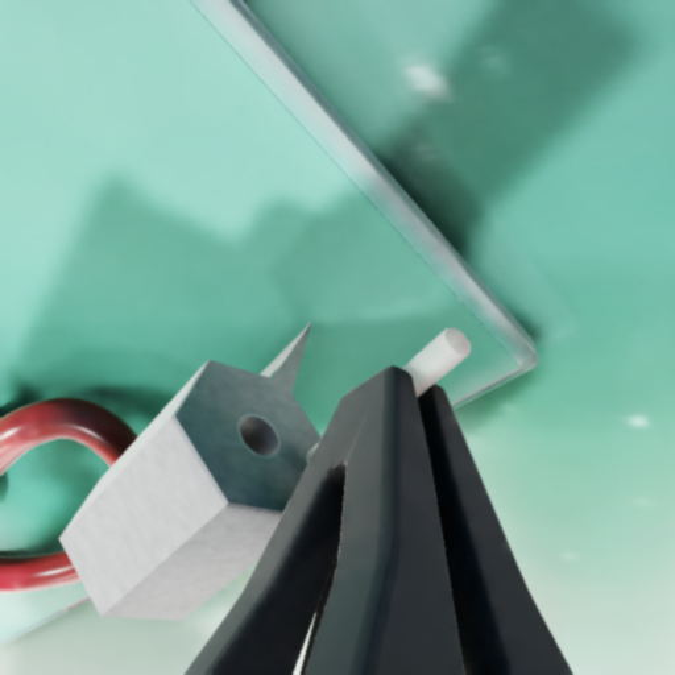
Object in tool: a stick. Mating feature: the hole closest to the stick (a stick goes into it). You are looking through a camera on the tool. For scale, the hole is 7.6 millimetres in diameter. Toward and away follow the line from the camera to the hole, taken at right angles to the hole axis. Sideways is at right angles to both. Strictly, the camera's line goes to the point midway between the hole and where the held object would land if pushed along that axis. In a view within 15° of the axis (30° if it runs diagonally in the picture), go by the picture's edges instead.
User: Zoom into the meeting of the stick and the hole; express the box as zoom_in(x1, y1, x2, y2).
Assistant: zoom_in(210, 400, 440, 630)
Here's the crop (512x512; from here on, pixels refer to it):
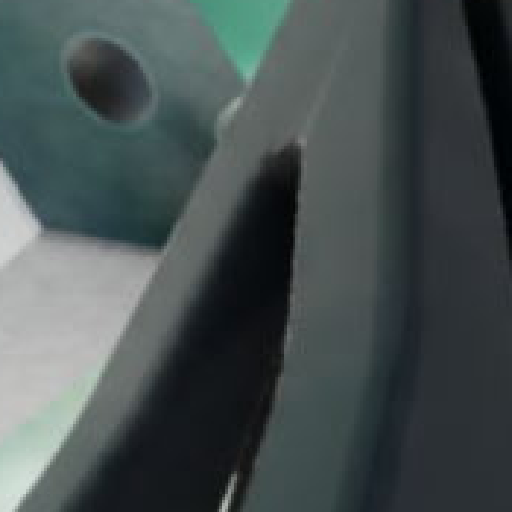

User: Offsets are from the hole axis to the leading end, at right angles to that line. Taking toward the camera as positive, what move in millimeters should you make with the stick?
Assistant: 3.8 mm

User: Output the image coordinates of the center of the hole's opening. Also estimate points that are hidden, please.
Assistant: [110, 80]

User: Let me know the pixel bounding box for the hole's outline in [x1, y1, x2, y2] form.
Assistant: [67, 38, 151, 124]

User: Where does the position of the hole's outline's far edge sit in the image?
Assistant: [136, 59]

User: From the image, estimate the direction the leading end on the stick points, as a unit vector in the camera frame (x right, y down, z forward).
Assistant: [-0.53, 0.55, 0.64]

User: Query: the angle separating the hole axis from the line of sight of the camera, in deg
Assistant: 49

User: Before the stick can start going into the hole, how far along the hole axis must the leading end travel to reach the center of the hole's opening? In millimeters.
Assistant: 2.4 mm

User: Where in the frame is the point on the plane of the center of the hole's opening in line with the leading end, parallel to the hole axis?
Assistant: [219, 156]

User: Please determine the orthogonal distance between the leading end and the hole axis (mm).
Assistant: 10.6
